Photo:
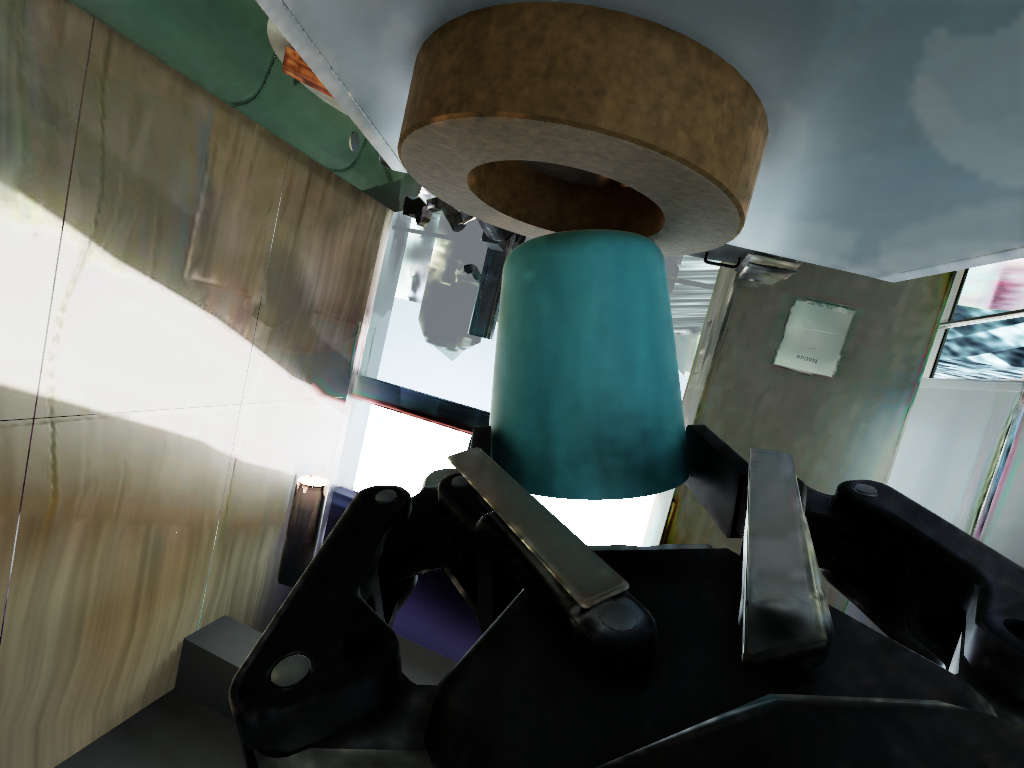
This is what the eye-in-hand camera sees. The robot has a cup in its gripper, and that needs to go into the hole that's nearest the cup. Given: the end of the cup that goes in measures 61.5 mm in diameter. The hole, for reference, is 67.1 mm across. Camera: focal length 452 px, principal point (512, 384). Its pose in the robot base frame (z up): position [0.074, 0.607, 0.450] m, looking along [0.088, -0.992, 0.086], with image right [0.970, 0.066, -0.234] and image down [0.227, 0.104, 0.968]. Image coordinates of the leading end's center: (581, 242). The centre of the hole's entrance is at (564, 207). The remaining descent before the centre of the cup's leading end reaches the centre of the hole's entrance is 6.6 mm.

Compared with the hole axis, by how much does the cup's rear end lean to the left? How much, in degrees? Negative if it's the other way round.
-15.0

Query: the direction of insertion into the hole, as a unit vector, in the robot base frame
[0.00, 0.00, -1.00]
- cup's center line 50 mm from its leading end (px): (583, 377)
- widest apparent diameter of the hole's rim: 203 px
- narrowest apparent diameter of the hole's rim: 67 px

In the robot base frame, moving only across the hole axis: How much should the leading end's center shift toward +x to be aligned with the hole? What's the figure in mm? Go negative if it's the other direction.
-10.9

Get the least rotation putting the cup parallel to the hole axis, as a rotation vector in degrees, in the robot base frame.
[1, -15, 0]
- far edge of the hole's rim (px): (560, 233)
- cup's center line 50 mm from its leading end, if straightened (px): (548, 374)
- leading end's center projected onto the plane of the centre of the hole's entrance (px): (585, 224)
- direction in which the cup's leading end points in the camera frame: [-0.03, -1.00, -0.09]

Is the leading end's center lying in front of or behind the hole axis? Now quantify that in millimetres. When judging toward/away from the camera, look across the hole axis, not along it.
behind, 14.5 mm
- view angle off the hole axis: 72.8 degrees
